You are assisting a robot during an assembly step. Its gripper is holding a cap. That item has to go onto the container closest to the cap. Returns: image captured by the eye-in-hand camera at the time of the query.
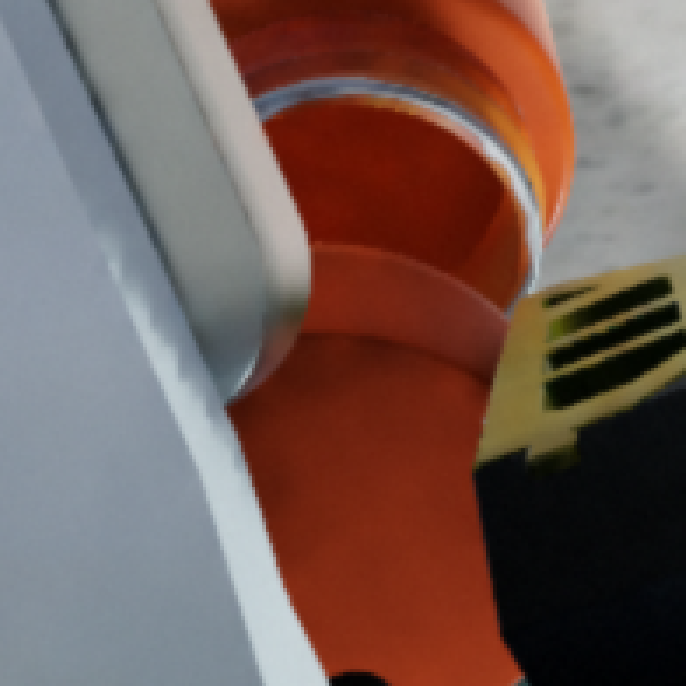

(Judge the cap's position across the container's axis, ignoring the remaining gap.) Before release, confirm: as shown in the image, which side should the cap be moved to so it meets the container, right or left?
Right
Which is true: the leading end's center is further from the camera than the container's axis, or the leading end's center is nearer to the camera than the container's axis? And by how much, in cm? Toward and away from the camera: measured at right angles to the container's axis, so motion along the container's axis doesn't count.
Further, 1.6 cm
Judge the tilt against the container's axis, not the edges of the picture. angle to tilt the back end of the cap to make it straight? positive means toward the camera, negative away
-8°
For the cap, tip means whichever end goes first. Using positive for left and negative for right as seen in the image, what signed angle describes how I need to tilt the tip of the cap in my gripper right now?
2°
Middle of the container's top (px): (347, 258)
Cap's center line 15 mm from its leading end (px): (321, 540)
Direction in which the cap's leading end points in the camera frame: [0.00, -0.52, 0.85]
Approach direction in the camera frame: [-0.03, -0.64, 0.77]
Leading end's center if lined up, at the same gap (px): (350, 332)
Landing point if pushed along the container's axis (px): (322, 379)
